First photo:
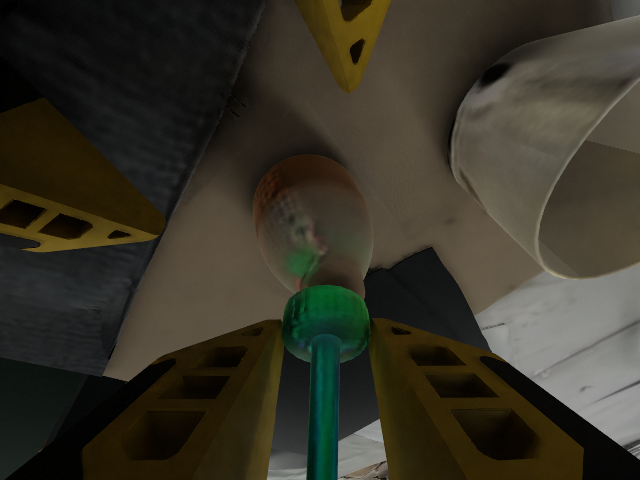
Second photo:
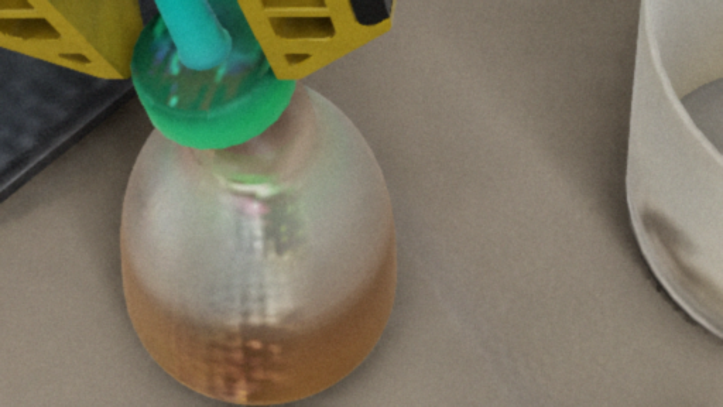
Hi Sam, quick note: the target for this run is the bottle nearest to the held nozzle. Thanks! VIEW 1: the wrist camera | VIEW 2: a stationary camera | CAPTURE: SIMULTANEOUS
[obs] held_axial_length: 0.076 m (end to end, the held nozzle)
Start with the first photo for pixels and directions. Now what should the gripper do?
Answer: Tilt the held nozzle's back end 11° right, pivoting on its leading end. Shift the held nozzle 5.7 mm right and 1.3 mm to the far side. Then push it straight on.
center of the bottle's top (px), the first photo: [336, 299]
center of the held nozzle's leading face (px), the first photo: [325, 313]
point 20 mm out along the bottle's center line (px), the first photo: [350, 342]
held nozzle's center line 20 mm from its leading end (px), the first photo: [326, 363]
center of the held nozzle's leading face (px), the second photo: [220, 84]
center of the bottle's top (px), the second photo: [250, 104]
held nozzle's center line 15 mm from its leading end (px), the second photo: [201, 41]
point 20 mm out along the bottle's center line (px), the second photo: [245, 49]
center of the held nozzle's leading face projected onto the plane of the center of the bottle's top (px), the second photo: [222, 100]
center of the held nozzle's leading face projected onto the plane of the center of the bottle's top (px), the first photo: [322, 301]

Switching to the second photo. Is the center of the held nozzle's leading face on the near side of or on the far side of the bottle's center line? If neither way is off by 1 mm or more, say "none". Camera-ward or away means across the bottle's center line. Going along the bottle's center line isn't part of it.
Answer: far side

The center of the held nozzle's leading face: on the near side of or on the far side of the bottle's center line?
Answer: far side
